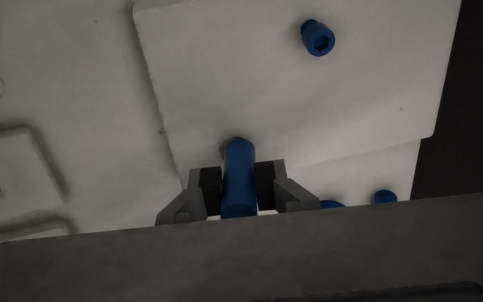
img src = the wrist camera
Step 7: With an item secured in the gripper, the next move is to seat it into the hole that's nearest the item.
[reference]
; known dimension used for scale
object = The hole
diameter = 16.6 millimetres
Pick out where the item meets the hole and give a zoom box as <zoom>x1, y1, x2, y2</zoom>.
<zoom>200, 110, 320, 230</zoom>
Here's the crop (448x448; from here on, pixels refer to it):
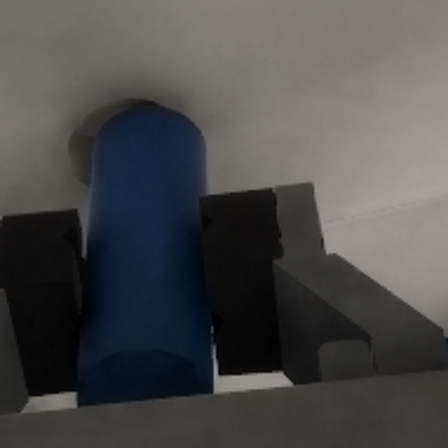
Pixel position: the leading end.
(149, 150)
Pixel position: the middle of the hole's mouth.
(126, 147)
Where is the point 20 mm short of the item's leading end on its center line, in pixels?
(148, 239)
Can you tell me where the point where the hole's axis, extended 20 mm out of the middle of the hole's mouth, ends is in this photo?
(155, 237)
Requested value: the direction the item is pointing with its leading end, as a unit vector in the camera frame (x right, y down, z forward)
[0.01, -0.58, 0.82]
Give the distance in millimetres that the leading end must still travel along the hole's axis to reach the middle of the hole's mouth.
3.5 mm
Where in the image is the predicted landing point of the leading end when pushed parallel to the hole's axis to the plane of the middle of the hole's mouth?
(144, 136)
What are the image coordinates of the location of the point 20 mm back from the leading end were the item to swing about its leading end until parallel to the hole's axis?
(181, 242)
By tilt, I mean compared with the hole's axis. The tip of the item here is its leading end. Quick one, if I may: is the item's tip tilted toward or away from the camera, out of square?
Away
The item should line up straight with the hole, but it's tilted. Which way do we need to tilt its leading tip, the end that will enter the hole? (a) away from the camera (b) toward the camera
b
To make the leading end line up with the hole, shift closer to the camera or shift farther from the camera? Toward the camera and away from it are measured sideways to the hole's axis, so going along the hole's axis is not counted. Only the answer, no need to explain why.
Farther
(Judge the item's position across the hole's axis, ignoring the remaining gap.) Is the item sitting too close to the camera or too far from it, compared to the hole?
Too close
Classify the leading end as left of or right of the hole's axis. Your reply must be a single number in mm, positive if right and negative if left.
3.1
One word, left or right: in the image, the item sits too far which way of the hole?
right
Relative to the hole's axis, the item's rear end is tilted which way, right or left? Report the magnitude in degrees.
11° left
